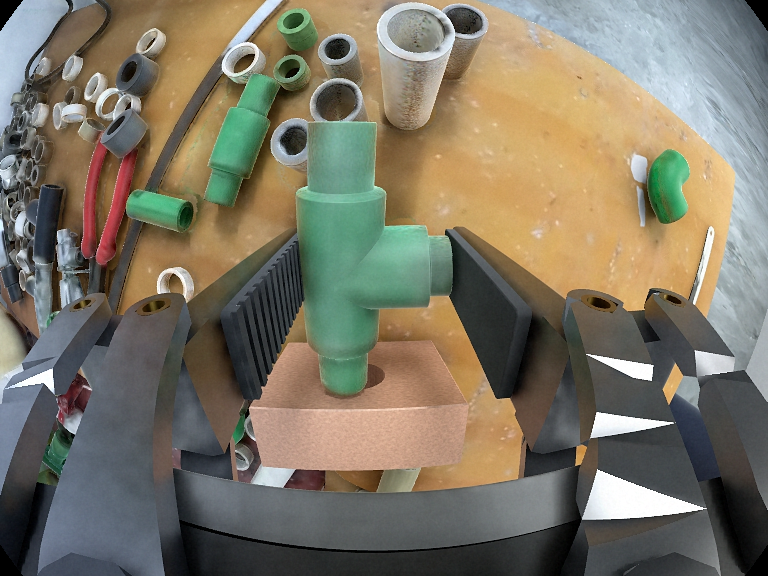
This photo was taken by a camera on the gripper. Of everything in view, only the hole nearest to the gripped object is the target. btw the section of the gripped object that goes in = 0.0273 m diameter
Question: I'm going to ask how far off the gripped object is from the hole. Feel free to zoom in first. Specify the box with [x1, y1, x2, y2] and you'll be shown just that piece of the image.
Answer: [170, 180, 500, 510]
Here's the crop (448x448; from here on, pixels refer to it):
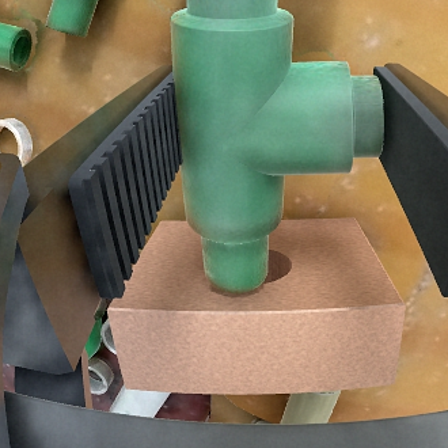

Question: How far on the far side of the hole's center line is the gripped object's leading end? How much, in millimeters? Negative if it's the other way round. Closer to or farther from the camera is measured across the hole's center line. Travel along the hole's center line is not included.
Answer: -15

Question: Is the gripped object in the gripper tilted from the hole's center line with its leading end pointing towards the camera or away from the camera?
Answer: away

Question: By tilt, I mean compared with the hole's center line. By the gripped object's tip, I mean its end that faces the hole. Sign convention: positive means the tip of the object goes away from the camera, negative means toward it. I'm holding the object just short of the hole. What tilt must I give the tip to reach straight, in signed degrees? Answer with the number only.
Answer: -19.6
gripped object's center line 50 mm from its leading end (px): (230, 130)
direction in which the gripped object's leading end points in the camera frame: [-0.04, 0.86, 0.50]
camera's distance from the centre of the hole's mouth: 15.4 cm
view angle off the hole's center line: 63.5°
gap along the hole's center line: 6 mm
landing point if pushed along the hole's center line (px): (237, 285)
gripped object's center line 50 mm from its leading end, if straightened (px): (230, 111)
